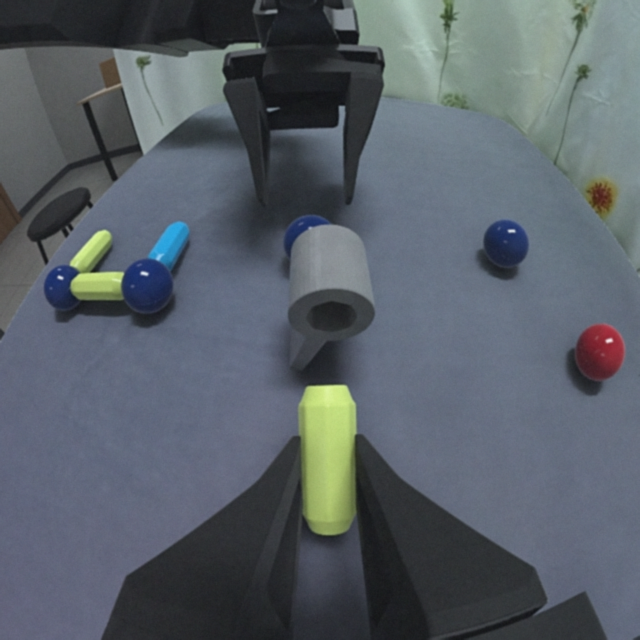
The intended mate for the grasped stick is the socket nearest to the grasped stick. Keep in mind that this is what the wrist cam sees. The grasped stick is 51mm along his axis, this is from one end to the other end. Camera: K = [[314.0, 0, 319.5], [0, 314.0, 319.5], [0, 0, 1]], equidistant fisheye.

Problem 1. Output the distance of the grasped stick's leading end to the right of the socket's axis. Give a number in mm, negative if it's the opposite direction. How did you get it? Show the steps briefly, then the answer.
Leading end at (326, 385), socket at (331, 317)
Gap along the axis ≈ 28.7 mm
Pushed straight in, it lands at (324, 317)
Its miss has a component of 7.6 px left
Scale that way ≈ 2.59 px/mm
Offset = 7.6 / 2.59 = 2.9 mm
Final answer: -2.9
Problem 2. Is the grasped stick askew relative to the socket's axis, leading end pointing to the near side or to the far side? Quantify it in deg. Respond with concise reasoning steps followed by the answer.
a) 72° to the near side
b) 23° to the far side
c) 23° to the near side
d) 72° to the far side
If it were straight, the grasped stick would be seen about 66° from end-on
It's seen about 89° from end-on
Its tail end leans 89 - 66 = 23° to the far side, so its leading end points to the near side
Final answer: c
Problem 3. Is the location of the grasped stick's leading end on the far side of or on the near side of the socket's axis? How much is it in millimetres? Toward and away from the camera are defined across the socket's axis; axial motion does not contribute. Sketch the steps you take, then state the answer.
Leading end at (326, 385), socket at (331, 317)
Gap along the axis ≈ 28.7 mm
Pushed straight in, it lands at (324, 317)
Its miss has a component of 0.3 px to the near side
Scale that way ≈ 1.54 px/mm
Offset = 0.3 / 1.54 = 0.2 mm
Final answer: near side, 0.2 mm
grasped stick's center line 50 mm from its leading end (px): (329, 524)
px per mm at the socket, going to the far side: 1.5
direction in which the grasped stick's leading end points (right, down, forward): [-0.02, -0.97, 0.22]
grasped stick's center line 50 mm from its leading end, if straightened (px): (331, 538)
